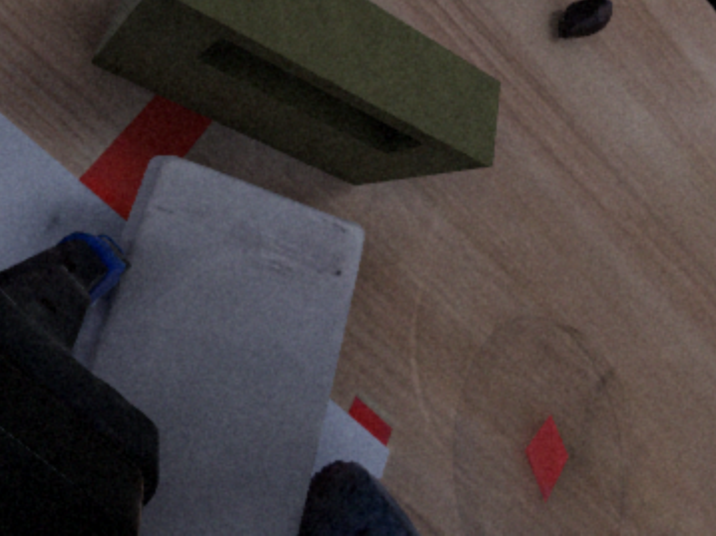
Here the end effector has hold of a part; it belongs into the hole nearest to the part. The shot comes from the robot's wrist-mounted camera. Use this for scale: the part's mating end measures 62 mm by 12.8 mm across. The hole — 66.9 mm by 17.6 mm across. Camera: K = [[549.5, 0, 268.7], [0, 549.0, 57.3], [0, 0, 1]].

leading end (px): x=265, y=190
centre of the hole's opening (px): x=313, y=102
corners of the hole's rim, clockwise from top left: x=194, y=57, x=222, y=37, x=426, y=145, x=385, y=153
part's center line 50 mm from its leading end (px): x=203, y=398
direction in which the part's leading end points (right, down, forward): [0.29, -0.89, 0.35]
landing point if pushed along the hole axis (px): x=289, y=106
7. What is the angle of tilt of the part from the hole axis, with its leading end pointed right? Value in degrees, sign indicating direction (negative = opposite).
1
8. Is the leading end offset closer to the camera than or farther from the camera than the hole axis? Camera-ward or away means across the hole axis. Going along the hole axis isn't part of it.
farther
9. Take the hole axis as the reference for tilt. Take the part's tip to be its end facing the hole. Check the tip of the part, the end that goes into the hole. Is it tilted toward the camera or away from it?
Toward the camera
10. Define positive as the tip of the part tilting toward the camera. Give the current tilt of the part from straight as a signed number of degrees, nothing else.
6
